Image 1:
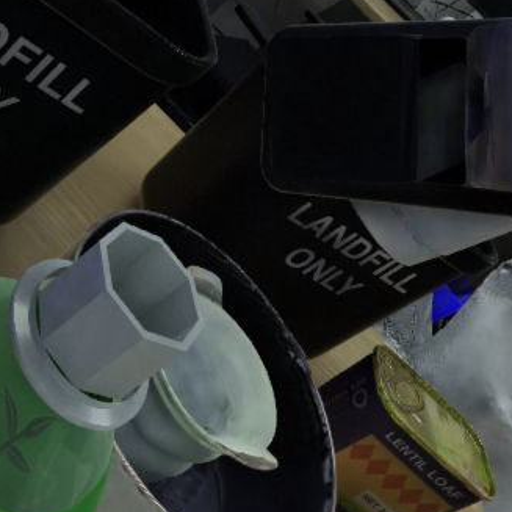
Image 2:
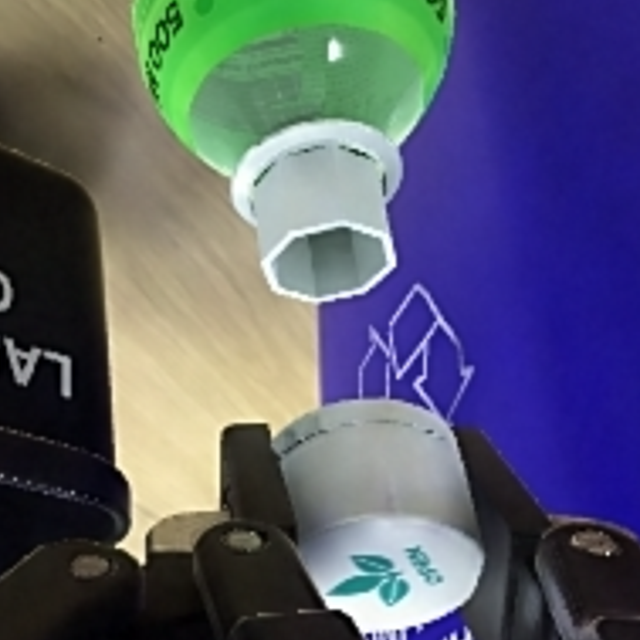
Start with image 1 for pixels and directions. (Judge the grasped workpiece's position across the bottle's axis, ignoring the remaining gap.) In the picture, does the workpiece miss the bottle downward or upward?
It misses downward in the picture.
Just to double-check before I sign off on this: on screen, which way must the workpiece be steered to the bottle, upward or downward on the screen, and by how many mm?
Upward, 5.9 mm
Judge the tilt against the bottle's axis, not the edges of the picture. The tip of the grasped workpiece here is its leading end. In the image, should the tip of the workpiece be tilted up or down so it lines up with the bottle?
down
